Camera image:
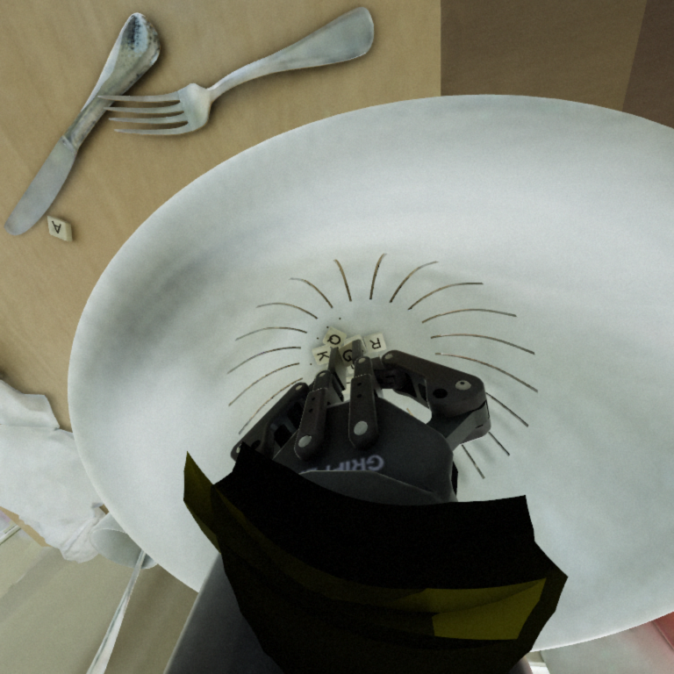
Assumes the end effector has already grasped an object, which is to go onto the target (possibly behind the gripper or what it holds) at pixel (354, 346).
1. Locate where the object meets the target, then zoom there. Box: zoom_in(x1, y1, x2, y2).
zoom_in(300, 290, 400, 390)
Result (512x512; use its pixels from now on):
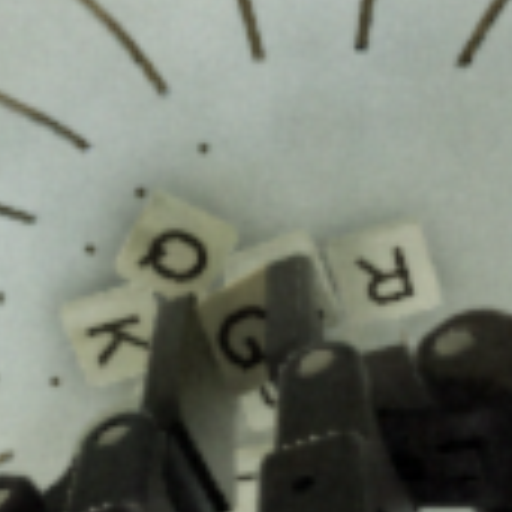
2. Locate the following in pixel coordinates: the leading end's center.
[252, 327]
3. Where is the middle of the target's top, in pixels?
[279, 291]
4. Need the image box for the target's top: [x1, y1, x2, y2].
[217, 233, 341, 347]
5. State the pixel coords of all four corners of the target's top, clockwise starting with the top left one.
[217, 267], [307, 233], [341, 316], [253, 347]
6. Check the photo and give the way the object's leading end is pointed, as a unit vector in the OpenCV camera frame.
[0.13, -0.22, 0.97]
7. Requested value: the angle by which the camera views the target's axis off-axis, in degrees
23°
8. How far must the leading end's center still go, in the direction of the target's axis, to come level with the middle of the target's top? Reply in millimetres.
20.0 mm
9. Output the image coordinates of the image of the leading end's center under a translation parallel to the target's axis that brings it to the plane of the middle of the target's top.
[254, 284]
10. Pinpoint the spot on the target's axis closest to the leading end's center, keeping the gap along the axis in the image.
[280, 334]
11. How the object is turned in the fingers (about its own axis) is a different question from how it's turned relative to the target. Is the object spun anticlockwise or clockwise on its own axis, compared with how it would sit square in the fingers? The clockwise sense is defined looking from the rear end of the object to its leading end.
anticlockwise
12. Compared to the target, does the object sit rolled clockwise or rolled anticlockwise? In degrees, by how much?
anticlockwise, 10°
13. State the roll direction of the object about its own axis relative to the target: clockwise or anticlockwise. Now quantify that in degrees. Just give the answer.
anticlockwise, 10°
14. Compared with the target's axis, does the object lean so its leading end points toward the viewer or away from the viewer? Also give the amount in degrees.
Can't tell exactly from this view: somewhere between 0° and 29° away. A closer look or another angle would help.
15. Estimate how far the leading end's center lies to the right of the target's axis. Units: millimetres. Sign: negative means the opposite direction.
-5.1
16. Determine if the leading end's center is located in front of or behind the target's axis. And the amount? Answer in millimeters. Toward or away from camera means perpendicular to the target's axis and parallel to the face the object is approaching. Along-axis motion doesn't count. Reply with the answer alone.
in front, 1.4 mm
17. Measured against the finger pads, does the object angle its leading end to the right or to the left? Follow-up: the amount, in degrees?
Unclear from this view: somewhere between 32° left and 9° right. I'd look again from closer, or from another side.
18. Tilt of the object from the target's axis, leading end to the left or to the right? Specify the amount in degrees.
Hard to tell from this view: somewhere between 13° left and 16° right. A closer look or another angle would help.
